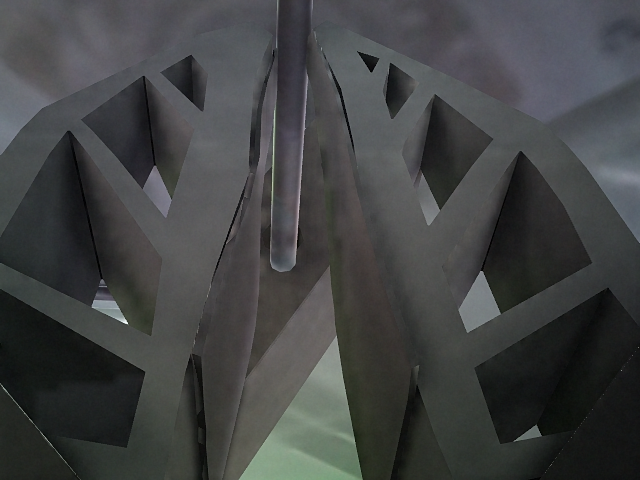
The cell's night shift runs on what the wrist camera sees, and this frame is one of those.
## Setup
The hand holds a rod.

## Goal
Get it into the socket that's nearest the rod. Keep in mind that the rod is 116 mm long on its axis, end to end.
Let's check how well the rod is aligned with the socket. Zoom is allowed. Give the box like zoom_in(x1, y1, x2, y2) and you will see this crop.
zoom_in(160, 100, 410, 350)
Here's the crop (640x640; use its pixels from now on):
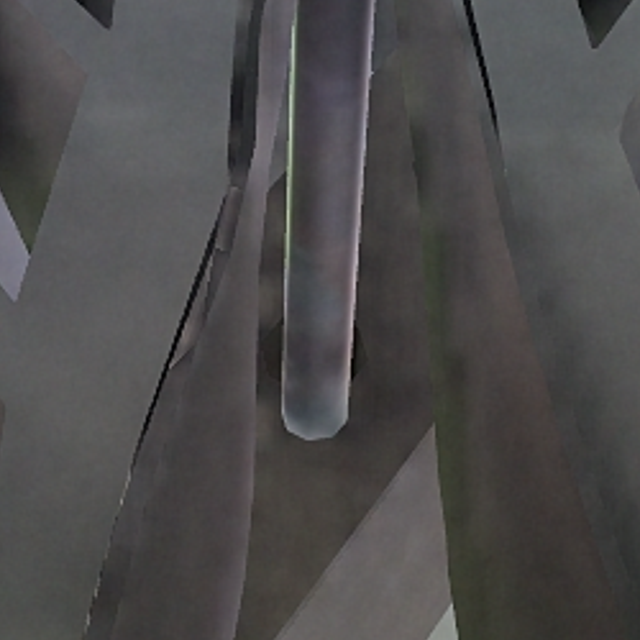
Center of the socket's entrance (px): [314, 351]
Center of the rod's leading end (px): [314, 415]
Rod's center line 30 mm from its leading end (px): [329, 86]
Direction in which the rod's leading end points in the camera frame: [-0.07, 0.69, 0.72]
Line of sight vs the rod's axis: 42 degrees
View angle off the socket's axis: 37 degrees
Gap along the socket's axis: 1 mm
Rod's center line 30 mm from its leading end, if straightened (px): [328, 125]
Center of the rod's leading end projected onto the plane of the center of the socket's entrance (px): [313, 426]
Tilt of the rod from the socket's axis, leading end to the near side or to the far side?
Near side
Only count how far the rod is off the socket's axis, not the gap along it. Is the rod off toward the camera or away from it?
toward
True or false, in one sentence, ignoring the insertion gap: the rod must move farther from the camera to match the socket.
True, it must move farther from the camera.
